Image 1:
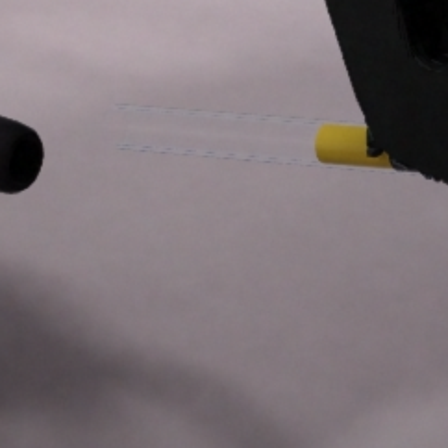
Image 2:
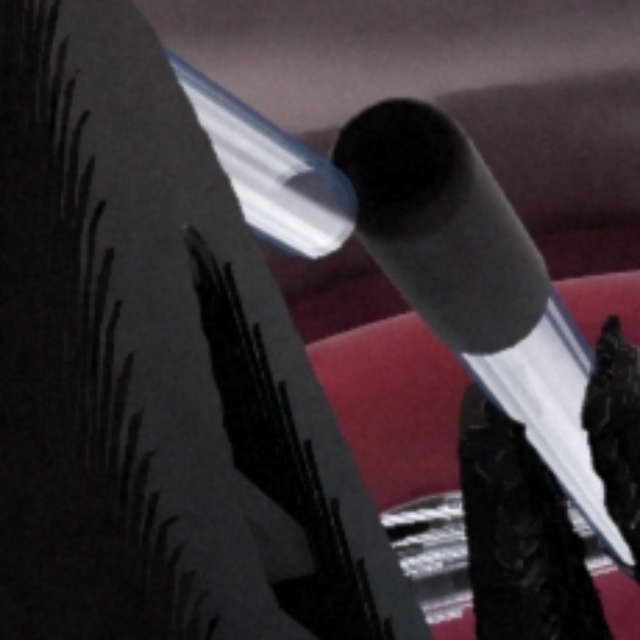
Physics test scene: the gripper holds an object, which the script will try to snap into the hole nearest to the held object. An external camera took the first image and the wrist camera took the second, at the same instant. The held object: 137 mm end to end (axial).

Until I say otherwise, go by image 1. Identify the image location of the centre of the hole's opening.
[23, 161]

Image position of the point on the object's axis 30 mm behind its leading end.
[318, 142]

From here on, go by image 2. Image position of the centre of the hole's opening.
[393, 159]

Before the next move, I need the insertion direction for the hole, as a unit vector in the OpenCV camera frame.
[0.27, 0.41, 0.87]

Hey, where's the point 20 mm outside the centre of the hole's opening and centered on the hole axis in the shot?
[300, 24]

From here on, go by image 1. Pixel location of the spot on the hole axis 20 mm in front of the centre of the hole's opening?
[149, 205]

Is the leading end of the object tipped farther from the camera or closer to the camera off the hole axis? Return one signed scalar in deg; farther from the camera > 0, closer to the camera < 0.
4

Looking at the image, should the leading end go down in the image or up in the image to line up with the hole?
down

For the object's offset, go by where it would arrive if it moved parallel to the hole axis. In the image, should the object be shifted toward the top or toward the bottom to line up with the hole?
Toward the bottom

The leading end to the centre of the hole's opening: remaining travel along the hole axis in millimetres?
12 mm

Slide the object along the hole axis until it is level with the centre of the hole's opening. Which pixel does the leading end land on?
[40, 101]

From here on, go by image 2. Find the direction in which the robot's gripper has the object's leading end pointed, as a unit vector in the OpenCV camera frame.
[0.25, 0.23, 0.94]

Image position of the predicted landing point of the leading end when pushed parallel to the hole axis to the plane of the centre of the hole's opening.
[366, 278]

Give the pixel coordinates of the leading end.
[310, 209]

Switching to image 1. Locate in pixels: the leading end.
[114, 126]

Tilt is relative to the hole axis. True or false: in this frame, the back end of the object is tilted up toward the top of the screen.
True

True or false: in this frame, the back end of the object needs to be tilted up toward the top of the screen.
False
